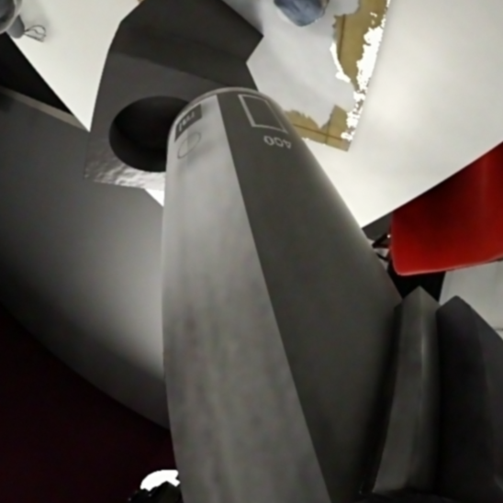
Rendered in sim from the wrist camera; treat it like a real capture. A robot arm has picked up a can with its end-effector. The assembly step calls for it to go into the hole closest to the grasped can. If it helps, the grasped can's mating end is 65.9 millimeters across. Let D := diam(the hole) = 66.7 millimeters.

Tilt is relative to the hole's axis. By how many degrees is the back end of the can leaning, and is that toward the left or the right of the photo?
3°, toward the left.

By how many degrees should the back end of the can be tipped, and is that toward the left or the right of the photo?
3°, toward the right.

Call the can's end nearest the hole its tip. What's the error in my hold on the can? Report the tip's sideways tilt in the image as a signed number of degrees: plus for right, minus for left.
3°

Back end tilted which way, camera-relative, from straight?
Toward the camera.

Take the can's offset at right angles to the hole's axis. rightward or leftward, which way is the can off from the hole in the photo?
rightward

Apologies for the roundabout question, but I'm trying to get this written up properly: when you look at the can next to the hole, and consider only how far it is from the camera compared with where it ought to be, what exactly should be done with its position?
Move it farther from the camera

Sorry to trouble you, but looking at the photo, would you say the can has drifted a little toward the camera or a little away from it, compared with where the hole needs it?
toward
